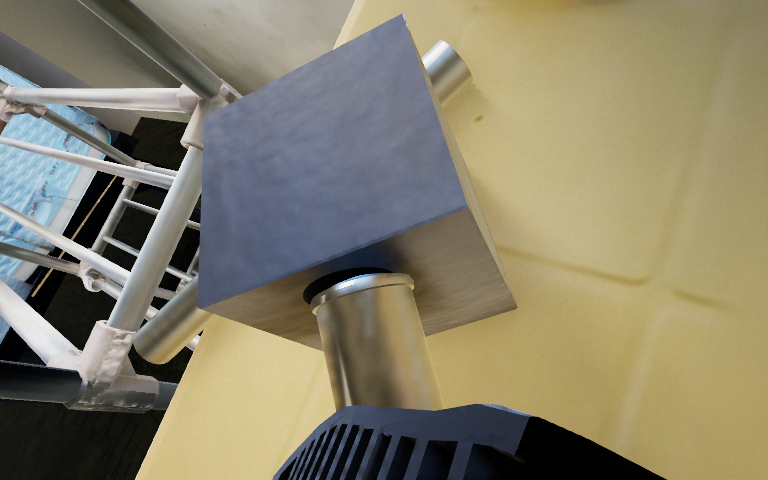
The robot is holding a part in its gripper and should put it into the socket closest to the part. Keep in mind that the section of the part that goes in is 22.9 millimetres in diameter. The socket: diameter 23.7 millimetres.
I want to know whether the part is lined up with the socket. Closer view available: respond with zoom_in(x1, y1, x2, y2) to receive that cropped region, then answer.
zoom_in(250, 160, 500, 410)
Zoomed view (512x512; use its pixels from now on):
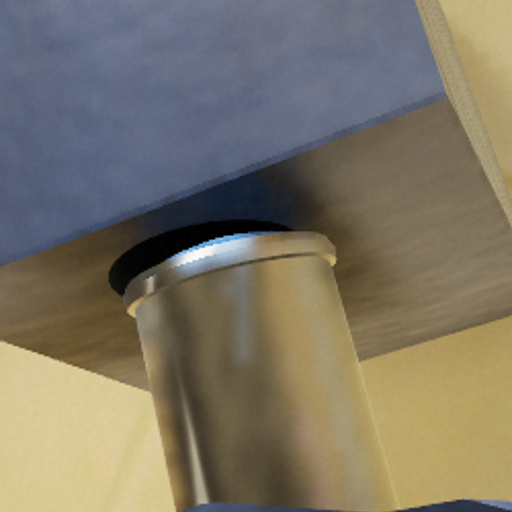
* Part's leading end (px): (222, 243)
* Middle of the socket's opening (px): (210, 267)
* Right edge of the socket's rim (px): (308, 249)
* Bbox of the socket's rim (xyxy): [108, 219, 308, 306]
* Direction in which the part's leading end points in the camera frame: [-0.25, -0.92, 0.31]
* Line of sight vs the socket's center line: 67°
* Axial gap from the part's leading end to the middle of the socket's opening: 1.7 mm

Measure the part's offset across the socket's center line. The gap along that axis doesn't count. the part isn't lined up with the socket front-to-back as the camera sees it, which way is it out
forward, toward the camera

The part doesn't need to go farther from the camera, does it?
Yes, it does.

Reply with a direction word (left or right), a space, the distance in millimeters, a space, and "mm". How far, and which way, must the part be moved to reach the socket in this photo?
left 1.8 mm

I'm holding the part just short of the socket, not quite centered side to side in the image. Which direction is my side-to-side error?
Rightward.

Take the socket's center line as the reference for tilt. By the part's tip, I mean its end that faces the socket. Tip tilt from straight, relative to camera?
11° toward the camera.

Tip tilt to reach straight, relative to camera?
11° away from the camera.
